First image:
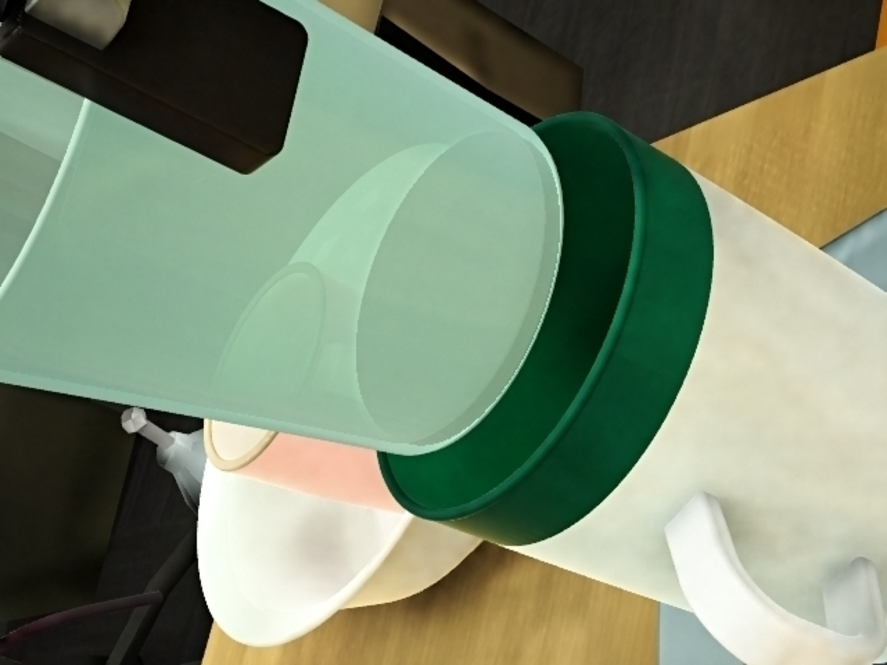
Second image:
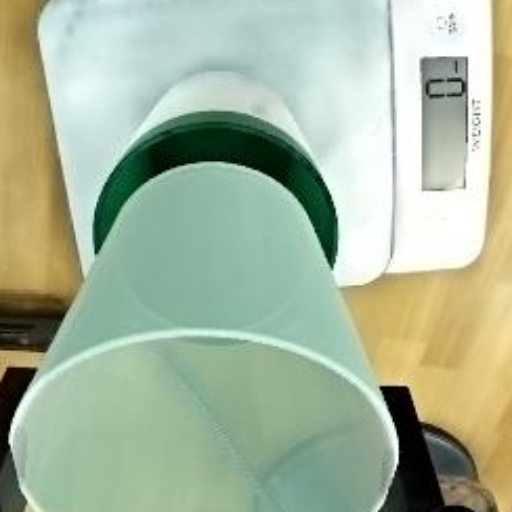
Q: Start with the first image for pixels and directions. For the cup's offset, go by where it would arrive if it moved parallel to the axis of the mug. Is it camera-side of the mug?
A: No.
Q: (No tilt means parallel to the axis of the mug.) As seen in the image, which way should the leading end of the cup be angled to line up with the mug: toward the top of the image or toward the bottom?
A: bottom
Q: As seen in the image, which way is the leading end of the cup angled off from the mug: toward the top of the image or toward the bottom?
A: top
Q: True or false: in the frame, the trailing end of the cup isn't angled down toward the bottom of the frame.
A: False
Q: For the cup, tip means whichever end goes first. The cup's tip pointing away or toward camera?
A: away
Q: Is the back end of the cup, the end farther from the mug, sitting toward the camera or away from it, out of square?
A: Toward the camera
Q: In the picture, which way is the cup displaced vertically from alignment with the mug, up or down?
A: Up
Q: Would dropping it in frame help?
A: Yes
